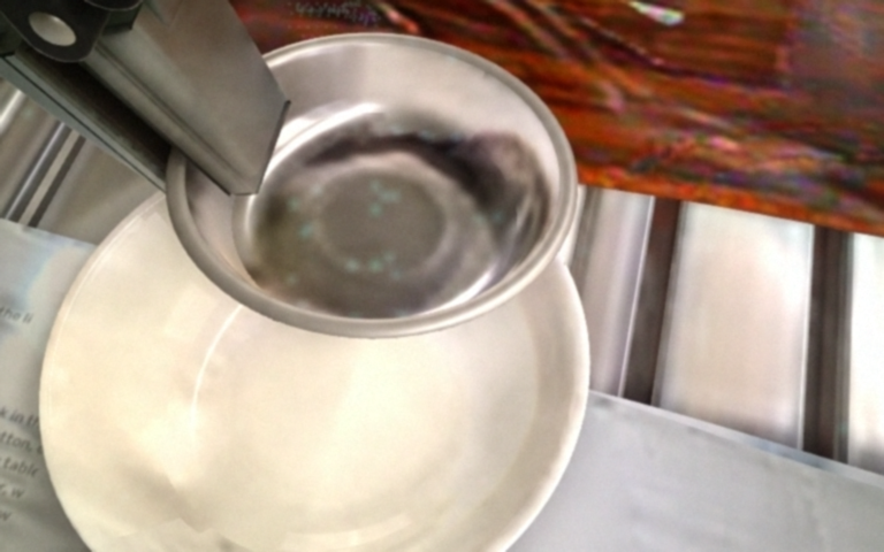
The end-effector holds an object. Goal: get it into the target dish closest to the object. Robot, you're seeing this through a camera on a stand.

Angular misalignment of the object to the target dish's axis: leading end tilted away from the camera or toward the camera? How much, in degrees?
toward, 6°
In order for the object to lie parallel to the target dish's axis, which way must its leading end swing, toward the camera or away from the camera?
away
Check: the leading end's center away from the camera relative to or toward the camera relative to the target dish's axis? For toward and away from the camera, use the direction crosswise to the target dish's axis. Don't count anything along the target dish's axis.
away
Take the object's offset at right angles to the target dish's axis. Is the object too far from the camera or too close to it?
Too far from the camera, by 11.5 mm.
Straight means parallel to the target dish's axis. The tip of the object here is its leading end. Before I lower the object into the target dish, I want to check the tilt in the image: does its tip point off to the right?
No
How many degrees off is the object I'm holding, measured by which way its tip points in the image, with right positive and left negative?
-7°
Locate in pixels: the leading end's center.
(376, 222)
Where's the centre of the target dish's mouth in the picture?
(314, 344)
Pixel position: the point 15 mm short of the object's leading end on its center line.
(375, 163)
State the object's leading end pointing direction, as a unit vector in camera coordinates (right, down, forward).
[-0.06, 0.57, 0.82]
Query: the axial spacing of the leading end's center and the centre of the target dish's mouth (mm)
16.8 mm
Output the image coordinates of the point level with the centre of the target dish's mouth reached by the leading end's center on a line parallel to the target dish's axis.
(384, 267)
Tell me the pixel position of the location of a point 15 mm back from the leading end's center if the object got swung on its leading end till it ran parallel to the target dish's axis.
(366, 172)
